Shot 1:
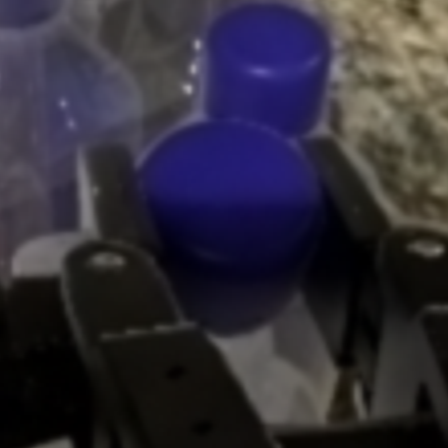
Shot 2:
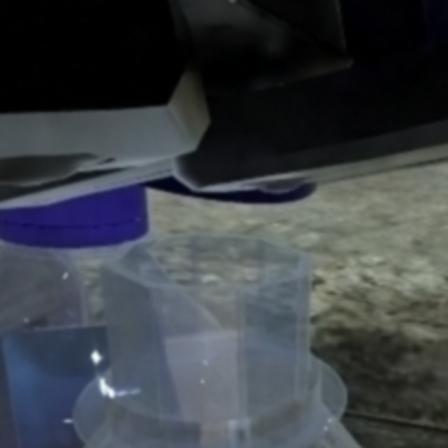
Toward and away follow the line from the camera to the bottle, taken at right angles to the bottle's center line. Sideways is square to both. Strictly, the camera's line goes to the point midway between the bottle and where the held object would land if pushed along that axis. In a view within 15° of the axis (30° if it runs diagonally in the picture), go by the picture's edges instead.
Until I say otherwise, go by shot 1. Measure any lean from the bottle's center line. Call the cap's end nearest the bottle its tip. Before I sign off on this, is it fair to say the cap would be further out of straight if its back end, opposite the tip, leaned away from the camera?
No
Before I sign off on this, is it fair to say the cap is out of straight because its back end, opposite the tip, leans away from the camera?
No
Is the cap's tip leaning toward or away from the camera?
It's leaning away from the camera.
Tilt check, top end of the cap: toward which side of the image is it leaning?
Right
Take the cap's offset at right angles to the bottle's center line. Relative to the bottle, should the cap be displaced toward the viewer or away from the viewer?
Toward the viewer
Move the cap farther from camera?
No
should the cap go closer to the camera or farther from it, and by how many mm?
closer to the camera, 5.3 mm
